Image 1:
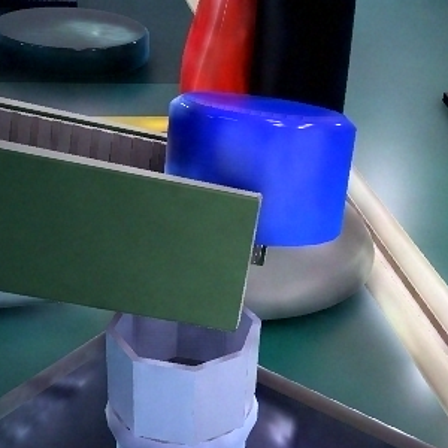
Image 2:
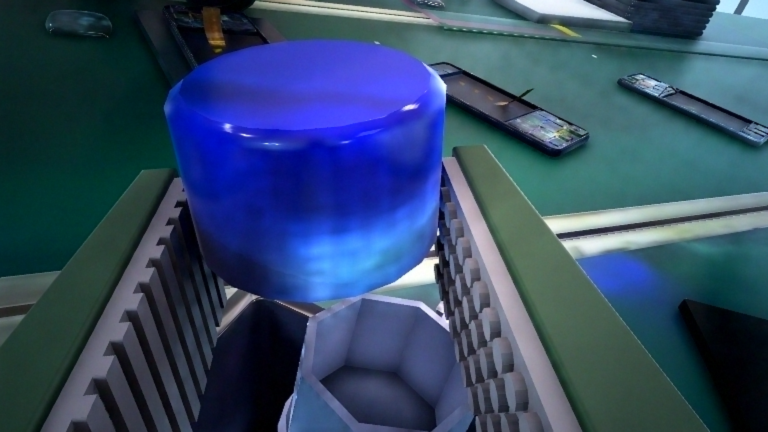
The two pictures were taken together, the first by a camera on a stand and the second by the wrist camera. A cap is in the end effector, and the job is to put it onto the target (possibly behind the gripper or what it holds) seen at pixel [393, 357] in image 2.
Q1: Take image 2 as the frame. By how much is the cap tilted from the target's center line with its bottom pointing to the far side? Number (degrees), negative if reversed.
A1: 2

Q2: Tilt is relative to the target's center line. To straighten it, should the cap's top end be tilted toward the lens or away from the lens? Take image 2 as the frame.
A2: Away from the lens, 2 degrees.

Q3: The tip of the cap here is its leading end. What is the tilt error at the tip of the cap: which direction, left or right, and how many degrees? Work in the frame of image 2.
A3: Right, 13°

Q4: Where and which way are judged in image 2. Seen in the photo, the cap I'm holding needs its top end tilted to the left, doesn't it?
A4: No

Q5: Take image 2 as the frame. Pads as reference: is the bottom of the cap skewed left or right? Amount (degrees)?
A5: left, 2°

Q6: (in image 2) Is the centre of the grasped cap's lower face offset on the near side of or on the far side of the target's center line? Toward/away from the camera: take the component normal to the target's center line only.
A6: far side

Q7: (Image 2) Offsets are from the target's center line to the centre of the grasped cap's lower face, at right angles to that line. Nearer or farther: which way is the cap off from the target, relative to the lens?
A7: Farther

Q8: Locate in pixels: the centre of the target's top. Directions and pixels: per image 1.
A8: (184, 324)

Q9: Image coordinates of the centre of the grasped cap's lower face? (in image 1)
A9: (252, 219)

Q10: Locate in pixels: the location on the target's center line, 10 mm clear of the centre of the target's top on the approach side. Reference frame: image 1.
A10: (185, 279)

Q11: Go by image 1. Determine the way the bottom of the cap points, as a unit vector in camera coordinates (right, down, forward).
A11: [-0.14, 0.93, 0.33]

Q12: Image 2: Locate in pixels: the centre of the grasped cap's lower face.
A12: (320, 220)

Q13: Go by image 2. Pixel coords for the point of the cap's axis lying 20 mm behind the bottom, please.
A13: (308, 89)

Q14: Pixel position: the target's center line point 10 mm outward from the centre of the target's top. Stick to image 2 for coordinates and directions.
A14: (409, 311)

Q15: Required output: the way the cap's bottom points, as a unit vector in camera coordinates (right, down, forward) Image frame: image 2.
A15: [0.01, 0.82, 0.57]

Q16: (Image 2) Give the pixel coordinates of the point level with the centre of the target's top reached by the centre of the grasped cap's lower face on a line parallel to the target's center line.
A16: (304, 302)

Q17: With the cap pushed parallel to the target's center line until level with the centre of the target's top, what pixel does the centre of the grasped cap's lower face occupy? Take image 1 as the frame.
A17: (247, 292)
